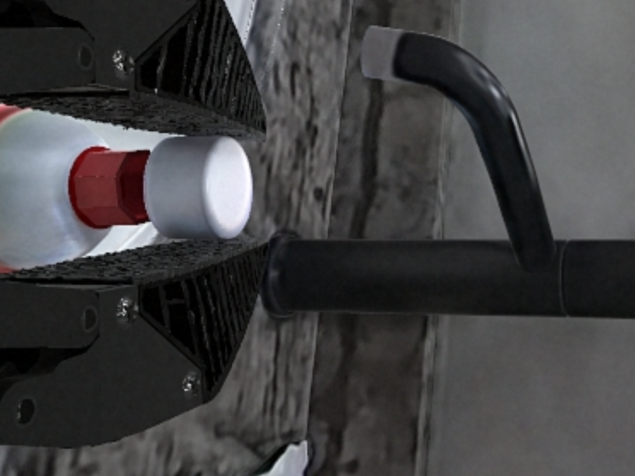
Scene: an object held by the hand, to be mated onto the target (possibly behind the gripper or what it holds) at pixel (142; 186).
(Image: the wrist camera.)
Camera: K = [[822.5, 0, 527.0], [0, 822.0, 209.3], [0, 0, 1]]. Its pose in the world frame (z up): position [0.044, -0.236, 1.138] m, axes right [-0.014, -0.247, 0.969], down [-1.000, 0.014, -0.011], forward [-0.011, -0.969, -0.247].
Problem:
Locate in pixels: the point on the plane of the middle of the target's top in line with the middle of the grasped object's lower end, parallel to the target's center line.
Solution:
[131, 189]
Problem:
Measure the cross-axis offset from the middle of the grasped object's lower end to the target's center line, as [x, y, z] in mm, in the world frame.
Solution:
[0.5, -3.7, 0.0]
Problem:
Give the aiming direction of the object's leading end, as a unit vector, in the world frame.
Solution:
[0.01, 0.16, -0.99]
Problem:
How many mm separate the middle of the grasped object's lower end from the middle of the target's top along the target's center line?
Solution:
10.0 mm
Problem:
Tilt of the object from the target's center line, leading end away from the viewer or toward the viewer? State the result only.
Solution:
Toward
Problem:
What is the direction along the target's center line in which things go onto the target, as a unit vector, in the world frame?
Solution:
[0.00, 0.00, -1.00]
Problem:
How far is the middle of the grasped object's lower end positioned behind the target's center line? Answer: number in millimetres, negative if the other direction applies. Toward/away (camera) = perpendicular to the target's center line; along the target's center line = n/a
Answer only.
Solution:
-3.7
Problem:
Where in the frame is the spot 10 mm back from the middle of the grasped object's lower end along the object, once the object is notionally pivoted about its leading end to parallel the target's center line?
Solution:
[208, 187]
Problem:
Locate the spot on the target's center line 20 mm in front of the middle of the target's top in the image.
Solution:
[218, 185]
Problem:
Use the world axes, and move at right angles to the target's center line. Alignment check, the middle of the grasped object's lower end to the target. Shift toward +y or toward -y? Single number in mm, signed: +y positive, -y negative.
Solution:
-3.7
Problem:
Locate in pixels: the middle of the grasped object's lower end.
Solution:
[169, 188]
